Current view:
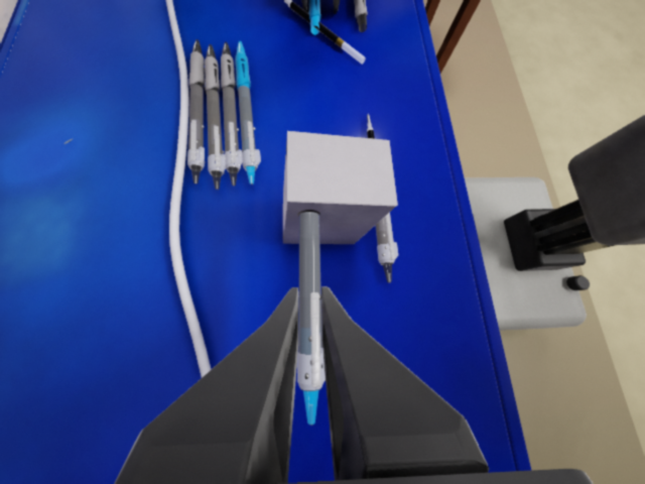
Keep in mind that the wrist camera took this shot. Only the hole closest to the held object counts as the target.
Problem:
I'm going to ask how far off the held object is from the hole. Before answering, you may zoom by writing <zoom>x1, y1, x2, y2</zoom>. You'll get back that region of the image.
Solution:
<zoom>270, 180, 380, 290</zoom>
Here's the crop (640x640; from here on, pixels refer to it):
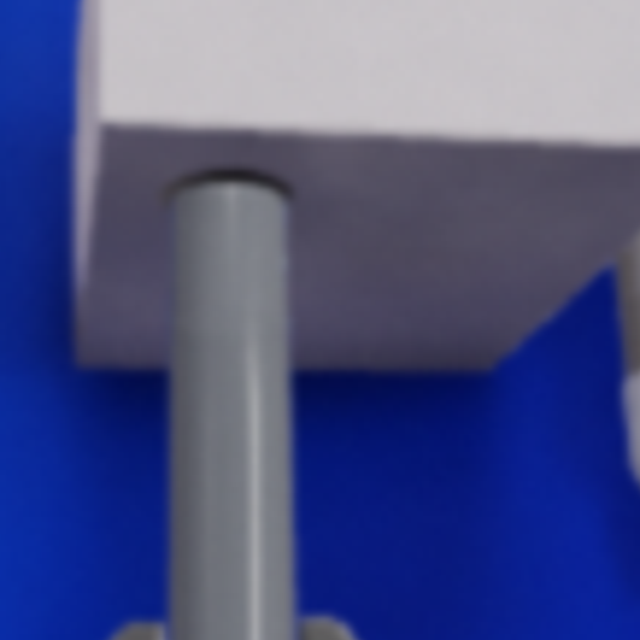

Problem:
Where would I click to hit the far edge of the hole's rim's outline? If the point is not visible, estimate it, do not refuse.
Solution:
(226, 221)

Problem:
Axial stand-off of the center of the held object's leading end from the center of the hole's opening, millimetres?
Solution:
1.6 mm

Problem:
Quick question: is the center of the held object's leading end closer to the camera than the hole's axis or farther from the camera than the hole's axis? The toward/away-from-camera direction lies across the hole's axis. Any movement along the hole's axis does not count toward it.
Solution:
Closer

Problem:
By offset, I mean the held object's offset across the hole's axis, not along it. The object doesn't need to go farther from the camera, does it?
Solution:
Yes, it does.

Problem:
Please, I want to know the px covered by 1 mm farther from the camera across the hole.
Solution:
4.3

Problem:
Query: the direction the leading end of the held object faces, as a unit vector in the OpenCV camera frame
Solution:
[-0.03, -0.97, 0.26]

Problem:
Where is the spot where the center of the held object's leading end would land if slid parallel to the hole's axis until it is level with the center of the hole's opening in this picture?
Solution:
(227, 185)

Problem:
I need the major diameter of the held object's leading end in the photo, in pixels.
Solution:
116 px

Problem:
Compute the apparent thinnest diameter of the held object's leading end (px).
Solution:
42 px

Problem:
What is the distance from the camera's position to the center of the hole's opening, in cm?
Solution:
12.9 cm

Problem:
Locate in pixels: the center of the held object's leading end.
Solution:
(227, 202)

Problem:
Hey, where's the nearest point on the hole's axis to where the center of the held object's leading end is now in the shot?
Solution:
(226, 213)

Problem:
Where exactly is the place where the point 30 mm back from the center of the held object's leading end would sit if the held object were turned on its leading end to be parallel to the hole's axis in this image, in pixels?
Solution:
(236, 551)

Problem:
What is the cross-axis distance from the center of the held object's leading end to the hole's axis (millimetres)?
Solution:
2.5 mm
